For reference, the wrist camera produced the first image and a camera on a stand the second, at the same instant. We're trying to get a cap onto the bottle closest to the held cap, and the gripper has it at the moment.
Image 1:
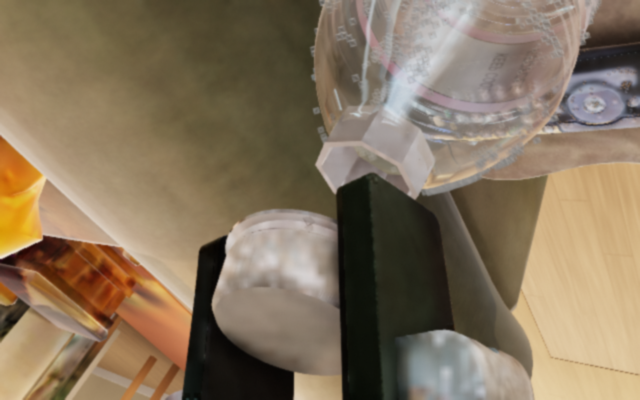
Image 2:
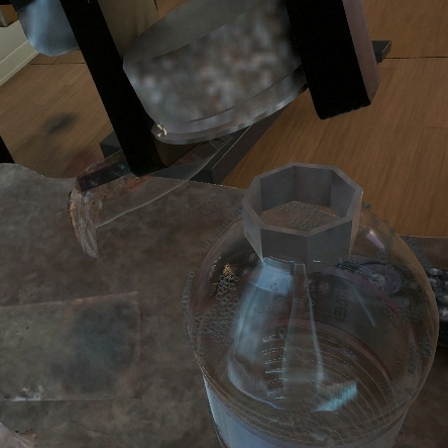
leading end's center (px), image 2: (231, 93)
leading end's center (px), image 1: (308, 265)
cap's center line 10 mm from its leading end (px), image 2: (210, 38)
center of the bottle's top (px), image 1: (365, 179)
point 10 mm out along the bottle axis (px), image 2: (299, 159)

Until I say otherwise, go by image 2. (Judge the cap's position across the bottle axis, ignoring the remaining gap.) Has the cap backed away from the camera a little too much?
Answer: No

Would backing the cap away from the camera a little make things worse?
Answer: No
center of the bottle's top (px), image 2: (299, 196)
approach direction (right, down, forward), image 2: [0.28, 0.69, 0.67]

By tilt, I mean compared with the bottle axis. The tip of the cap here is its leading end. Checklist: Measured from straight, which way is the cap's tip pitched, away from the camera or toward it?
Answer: The tip is pitched 5.1° toward the camera.

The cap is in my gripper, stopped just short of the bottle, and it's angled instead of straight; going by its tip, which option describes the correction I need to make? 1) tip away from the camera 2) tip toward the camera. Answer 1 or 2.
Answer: 1
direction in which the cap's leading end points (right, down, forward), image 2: [0.48, 0.72, 0.51]
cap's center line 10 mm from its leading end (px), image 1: (293, 313)
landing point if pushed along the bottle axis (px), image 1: (378, 145)
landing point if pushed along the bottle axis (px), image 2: (245, 221)

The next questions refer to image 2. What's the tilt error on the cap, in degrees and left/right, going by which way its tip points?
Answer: 14.0° right

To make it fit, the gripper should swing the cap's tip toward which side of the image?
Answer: Left
